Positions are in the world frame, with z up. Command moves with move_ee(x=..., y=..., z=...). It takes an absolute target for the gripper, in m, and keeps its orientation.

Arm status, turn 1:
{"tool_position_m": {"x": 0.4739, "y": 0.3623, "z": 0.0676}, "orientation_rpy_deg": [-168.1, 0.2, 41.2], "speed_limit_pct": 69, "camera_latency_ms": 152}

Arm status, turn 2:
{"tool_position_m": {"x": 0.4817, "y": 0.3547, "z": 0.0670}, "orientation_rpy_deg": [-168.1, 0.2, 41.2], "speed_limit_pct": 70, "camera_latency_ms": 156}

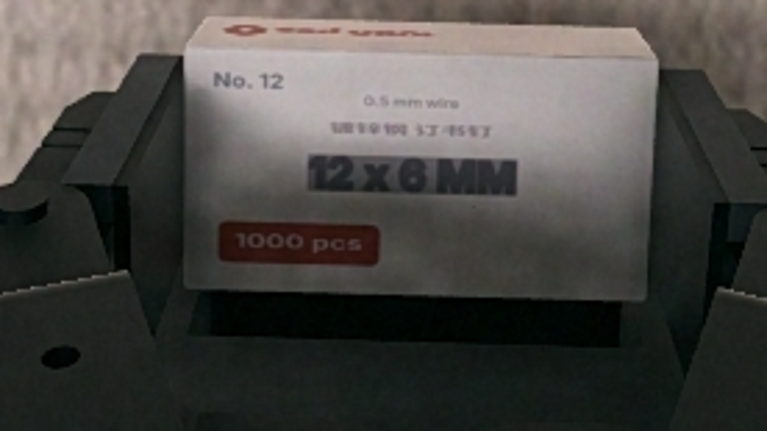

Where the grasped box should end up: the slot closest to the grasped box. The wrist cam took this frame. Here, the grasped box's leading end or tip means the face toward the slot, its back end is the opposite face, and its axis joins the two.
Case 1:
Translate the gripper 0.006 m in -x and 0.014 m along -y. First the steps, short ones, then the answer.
Now at {"x": 0.4817, "y": 0.3547, "z": 0.0670}
Move by {"x": -0.0060, "y": -0.0140, "z": 0.0000}
x: 0.4817 - 0.0060 = 0.4757
y: 0.3547 - 0.0140 = 0.3407
z: 0.0670 + 0.0000 = 0.0670
Final answer: move_ee(x=0.4757, y=0.3407, z=0.0670)
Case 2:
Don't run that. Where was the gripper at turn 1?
{"x": 0.4739, "y": 0.3623, "z": 0.0676}
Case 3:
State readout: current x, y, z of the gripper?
{"x": 0.4817, "y": 0.3547, "z": 0.0670}
